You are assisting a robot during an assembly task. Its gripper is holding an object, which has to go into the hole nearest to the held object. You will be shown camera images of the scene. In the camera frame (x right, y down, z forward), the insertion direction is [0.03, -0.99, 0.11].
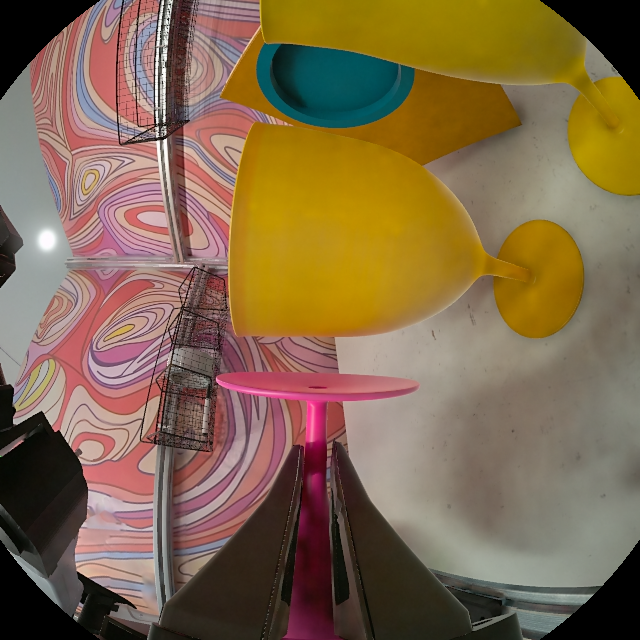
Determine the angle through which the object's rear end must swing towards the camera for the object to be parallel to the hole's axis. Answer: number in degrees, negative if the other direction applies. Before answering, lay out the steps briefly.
If it were straight, the object would be seen about 96° from end-on
It's seen about 95° from end-on
Its rear end leans 96 - 95 = 1° nearer to the camera, so its leading end points further from the camera
So: -1
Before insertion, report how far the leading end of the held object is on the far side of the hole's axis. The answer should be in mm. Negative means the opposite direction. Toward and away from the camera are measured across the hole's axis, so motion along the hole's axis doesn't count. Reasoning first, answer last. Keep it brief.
Leading end at (318, 378), hole at (335, 76)
Gap along the axis ≈ 165.1 mm
Pushed straight in, it lands at (327, 85)
Its miss has a component of 8.5 px further from the camera
Scale that way ≈ 1.24 px/mm
Offset = 8.5 / 1.24 = 6.9 mm
So: 6.9
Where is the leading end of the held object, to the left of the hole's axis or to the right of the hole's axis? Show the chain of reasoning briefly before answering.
Leading end at (318, 378), hole at (335, 76)
Gap along the axis ≈ 165.1 mm
Pushed straight in, it lands at (327, 85)
Its miss has a component of 7.5 px to the left
Scale that way ≈ 1.68 px/mm
Offset = 7.5 / 1.68 = 4.5 mm
So: Left
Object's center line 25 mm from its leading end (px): (316, 441)
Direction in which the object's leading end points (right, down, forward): [0.03, -0.99, 0.13]
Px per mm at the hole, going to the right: 1.7
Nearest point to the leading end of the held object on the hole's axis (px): (330, 381)
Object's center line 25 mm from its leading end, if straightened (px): (316, 441)
